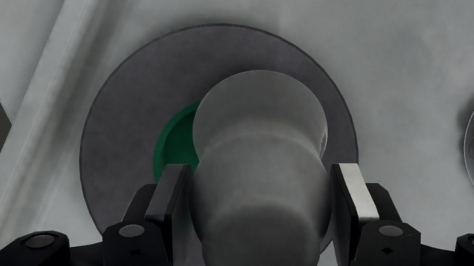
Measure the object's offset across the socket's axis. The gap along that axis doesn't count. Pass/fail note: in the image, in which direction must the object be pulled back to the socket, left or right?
Left

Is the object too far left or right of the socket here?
right

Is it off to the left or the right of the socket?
right

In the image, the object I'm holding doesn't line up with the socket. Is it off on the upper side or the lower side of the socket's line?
upper

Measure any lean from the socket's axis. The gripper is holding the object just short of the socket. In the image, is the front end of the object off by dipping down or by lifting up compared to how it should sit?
up

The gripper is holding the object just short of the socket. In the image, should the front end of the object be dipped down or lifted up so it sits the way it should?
down

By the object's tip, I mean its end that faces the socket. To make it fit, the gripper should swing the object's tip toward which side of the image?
Left
